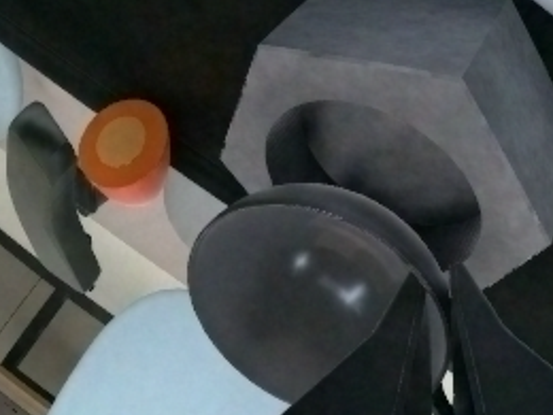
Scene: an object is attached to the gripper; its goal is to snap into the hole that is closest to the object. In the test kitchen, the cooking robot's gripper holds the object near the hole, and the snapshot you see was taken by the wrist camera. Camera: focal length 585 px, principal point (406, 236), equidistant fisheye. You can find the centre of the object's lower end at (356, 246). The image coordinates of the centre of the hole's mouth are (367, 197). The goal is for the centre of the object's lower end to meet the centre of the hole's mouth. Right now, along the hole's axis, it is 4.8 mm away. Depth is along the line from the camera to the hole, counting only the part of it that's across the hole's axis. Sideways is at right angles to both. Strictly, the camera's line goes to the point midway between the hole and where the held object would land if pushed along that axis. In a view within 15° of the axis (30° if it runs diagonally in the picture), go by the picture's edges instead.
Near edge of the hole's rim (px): (410, 122)
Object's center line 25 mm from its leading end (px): (311, 322)
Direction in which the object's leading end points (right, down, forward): [0.26, -0.54, 0.80]
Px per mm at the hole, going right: 4.9
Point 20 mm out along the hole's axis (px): (323, 271)
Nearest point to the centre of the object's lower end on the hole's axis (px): (357, 213)
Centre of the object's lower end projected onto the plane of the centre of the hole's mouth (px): (365, 230)
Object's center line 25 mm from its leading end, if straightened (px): (302, 341)
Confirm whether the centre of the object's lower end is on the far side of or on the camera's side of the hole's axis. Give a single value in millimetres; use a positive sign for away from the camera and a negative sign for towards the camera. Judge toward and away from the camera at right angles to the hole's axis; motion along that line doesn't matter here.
+10.5
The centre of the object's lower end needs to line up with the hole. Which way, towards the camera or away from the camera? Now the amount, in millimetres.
Towards, 10.5 mm
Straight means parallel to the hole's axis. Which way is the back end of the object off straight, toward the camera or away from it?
Toward the camera, by 17°.
